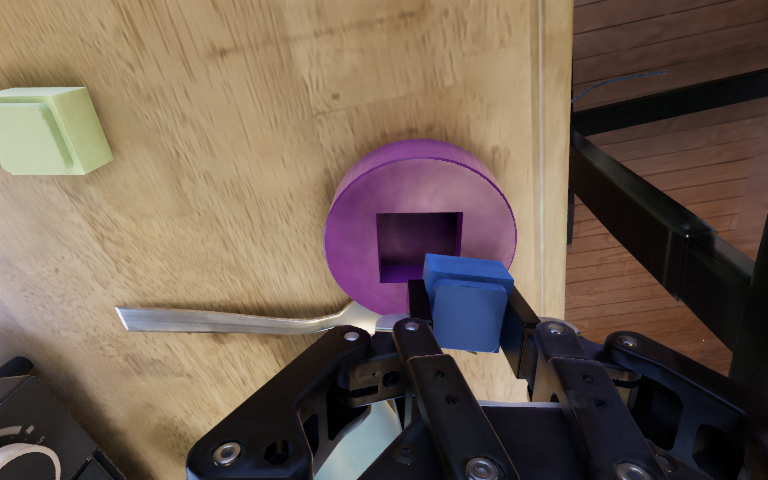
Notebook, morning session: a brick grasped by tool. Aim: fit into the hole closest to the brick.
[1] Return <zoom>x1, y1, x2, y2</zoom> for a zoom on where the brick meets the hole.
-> <zoom>300, 180, 590, 470</zoom>
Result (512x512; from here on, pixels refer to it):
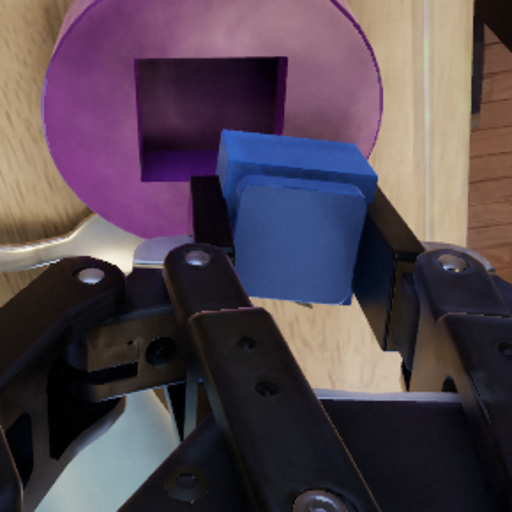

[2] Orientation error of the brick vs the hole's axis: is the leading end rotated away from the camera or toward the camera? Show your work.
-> If it were straight, the brick would be seen about 39° from end-on
It's seen about 27° from end-on
Its rear end leans 39 - 27 = 12° toward the camera, so its leading end points away from the camera
Answer: away

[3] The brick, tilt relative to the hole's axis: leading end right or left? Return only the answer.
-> left

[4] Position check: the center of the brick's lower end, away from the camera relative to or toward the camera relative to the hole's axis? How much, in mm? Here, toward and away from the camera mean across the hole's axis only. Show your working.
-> Leading end at (278, 197), hole at (210, 122)
Gap along the axis ≈ 11.1 mm
Pushed straight in, it lands at (272, 170)
Its miss has a component of 55.9 px away from the camera
Scale that way ≈ 3.28 px/mm
Offset = 55.9 / 3.28 = 17.0 mm
Answer: away, 17.0 mm

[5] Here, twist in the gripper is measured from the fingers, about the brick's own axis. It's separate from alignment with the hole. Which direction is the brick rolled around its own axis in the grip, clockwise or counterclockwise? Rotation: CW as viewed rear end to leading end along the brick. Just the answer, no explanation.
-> clockwise

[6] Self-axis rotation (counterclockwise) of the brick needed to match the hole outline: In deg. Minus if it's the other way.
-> 8

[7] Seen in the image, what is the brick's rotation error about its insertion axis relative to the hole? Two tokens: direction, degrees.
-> clockwise 8
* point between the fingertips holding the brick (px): (278, 212)
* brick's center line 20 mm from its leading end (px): (292, 237)
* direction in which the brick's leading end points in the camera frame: [0.02, -0.31, 0.95]
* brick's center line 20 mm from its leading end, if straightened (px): (290, 254)
